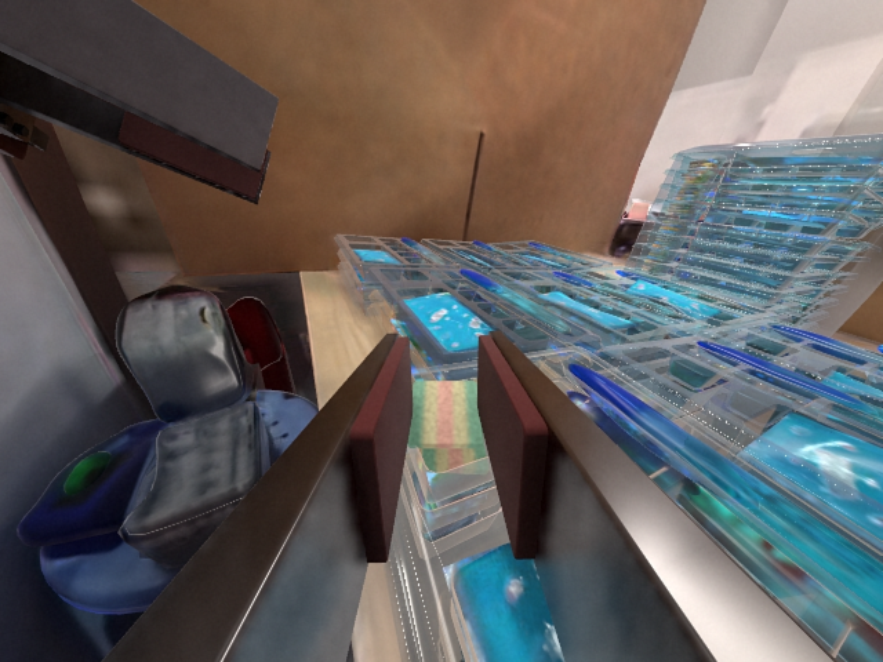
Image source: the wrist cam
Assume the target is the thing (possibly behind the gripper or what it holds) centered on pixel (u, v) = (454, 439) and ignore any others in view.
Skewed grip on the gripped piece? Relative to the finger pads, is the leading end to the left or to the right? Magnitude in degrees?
Can't tell exactly from this view: somewhere between 14° left and 20° right. A closer look or another angle would help.
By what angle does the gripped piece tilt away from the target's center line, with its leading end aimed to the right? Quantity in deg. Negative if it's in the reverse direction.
4
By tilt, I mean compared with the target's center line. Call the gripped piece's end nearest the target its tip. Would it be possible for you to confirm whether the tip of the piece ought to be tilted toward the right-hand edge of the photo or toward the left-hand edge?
It ought to be tilted toward the left-hand edge.
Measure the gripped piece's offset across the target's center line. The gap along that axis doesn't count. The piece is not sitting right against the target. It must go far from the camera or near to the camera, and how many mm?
Far from the camera, by 3.8 mm.
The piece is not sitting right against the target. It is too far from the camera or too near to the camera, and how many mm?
Too near to the camera, by 3.8 mm.
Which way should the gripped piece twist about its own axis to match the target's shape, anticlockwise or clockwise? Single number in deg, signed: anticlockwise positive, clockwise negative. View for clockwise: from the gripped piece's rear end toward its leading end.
1
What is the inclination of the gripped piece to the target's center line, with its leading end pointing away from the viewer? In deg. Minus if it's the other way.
14
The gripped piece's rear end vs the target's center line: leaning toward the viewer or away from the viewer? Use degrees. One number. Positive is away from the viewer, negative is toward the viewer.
-14
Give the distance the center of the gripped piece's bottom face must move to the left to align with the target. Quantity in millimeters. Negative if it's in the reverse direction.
-4.1
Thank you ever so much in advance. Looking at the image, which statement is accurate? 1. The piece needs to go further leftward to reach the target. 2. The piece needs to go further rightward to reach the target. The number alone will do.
2
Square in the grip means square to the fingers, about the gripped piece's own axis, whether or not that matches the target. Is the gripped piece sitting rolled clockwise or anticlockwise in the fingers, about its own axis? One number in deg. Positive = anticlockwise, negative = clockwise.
-1
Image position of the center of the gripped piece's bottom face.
[445, 414]
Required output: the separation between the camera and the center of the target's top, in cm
9.6 cm
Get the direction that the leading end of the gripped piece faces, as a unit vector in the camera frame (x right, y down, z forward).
[0.01, 0.76, 0.65]
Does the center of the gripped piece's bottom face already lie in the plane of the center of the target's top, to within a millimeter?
No
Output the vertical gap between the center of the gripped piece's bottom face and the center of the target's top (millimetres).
14.1
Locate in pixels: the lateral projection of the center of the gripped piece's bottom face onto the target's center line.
[459, 407]
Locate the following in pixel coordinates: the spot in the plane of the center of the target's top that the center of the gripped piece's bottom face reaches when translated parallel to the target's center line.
[440, 445]
